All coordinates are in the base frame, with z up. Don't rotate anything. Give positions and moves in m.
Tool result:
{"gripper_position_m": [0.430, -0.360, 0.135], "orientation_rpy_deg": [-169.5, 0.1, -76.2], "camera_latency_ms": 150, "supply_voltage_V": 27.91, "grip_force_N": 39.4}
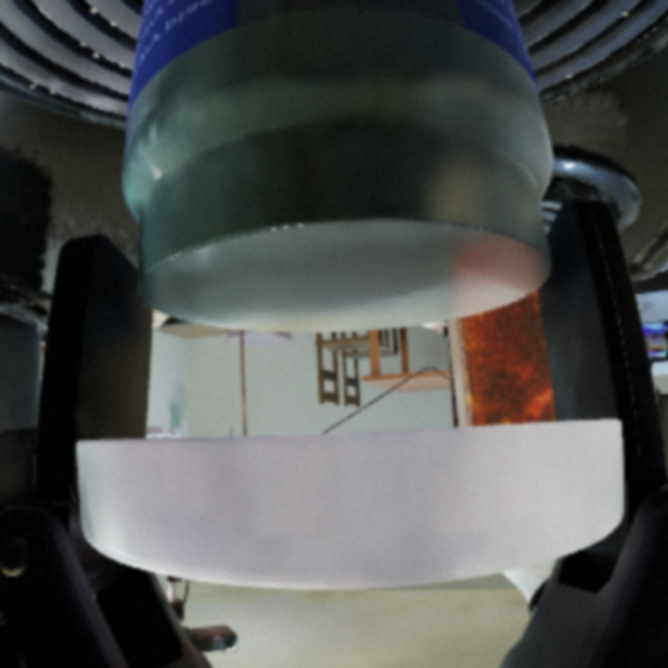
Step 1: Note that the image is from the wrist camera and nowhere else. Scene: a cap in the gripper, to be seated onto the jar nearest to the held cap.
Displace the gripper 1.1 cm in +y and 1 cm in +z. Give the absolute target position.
[0.430, -0.349, 0.145]
